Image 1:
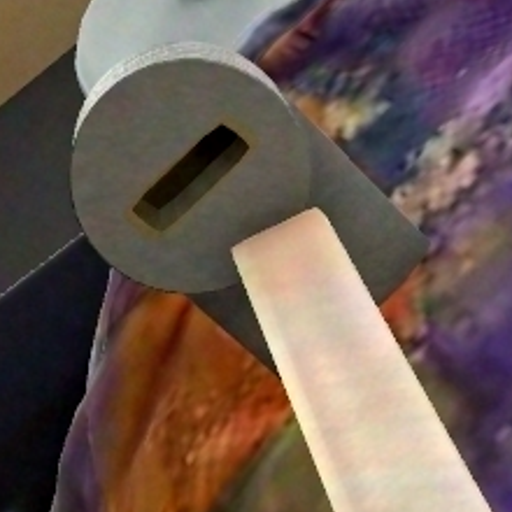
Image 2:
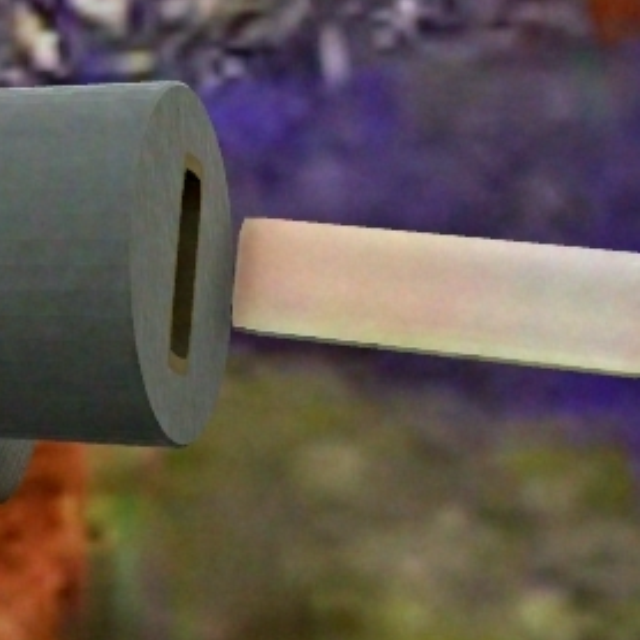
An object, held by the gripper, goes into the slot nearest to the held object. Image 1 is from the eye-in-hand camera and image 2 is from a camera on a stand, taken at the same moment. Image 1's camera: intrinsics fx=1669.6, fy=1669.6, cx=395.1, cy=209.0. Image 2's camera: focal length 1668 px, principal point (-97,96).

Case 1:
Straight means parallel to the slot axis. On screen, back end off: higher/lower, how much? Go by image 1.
Lower, 9°
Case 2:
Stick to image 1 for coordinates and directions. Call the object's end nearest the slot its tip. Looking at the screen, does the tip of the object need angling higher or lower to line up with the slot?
Lower
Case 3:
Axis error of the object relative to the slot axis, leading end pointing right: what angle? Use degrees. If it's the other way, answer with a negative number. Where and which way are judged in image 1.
-5
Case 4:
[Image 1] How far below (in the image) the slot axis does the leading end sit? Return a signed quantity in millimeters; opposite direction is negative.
+11.3
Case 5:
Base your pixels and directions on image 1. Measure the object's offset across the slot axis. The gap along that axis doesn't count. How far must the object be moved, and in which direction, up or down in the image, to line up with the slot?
11.3 mm up
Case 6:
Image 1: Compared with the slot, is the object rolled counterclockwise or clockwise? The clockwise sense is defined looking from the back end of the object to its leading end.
Clockwise
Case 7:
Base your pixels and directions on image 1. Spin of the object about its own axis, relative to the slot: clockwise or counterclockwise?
Clockwise
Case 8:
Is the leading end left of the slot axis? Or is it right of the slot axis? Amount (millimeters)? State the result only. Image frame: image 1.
17.6 mm right
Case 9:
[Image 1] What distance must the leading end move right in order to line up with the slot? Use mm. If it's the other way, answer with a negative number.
-17.6
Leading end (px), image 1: (276,229)
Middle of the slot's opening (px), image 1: (191,178)
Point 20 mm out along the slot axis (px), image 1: (194,197)
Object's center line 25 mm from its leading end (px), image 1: (299,276)
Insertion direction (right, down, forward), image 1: [-0.16, -0.21, 0.97]
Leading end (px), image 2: (233,272)
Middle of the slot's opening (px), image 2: (186,262)
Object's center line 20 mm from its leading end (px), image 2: (372,286)
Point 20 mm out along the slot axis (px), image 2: (332,263)
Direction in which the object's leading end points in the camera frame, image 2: [-0.95, -0.07, 0.30]
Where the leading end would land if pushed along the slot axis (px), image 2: (226,272)
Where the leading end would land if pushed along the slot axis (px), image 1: (276,228)
